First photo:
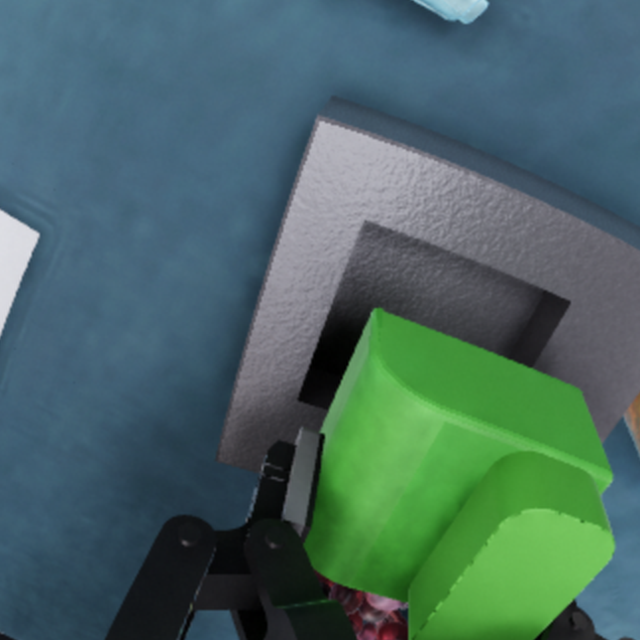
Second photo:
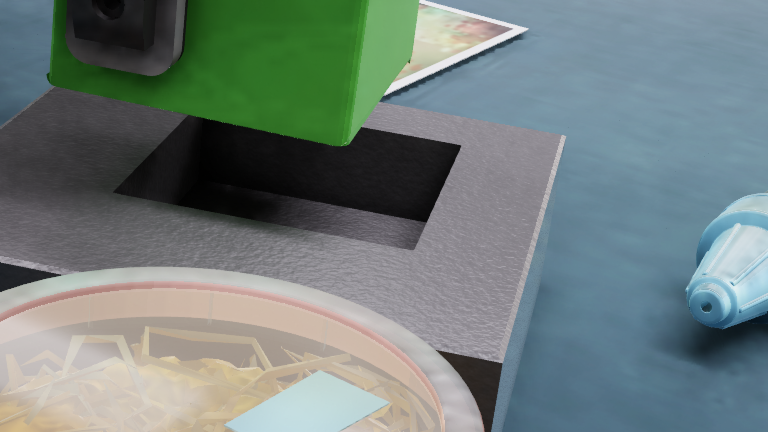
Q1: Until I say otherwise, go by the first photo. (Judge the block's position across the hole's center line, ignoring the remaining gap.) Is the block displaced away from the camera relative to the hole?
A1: Yes
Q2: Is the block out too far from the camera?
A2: Yes
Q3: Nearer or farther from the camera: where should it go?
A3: nearer
